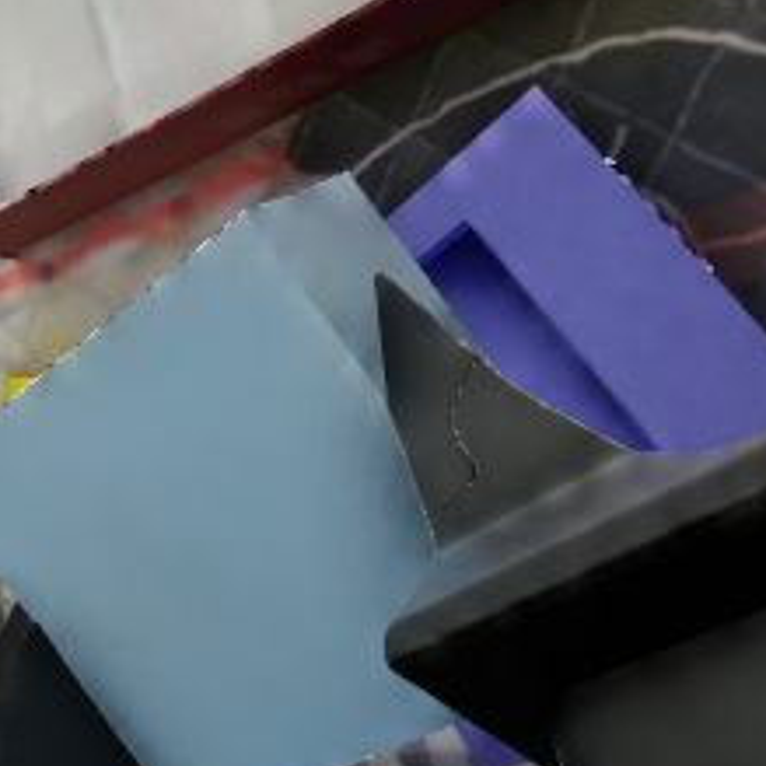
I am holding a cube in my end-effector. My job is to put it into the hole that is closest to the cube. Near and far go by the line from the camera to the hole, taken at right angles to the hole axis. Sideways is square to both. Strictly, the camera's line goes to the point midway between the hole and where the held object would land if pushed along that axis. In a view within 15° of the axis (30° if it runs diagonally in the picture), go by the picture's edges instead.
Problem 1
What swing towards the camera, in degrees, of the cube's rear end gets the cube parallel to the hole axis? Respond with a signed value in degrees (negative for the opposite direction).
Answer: -7
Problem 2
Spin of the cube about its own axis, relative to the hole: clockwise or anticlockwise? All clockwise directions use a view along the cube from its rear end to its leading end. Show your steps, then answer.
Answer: Across its leading end, its midline runs from (222, 267) to (414, 524)
Matched to the hole, that would run from (212, 276) to (425, 517)
So it's rolled about 5° clockwise
Answer: Clockwise
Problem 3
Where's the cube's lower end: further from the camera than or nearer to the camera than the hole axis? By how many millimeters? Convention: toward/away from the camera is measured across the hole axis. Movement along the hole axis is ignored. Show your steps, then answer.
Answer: Leading end at (318, 395), hole at (444, 416)
Gap along the axis ≈ 42.7 mm
Pushed straight in, it lands at (397, 366)
Its miss has a component of 18.6 px further from the camera
Scale that way ≈ 4.12 px/mm
Offset = 18.6 / 4.12 = 4.5 mm
Answer: Further, 4.5 mm
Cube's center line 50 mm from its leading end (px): (236, 523)
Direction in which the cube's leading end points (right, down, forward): [0.33, -0.24, 0.91]
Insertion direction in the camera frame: [0.54, -0.07, 0.84]
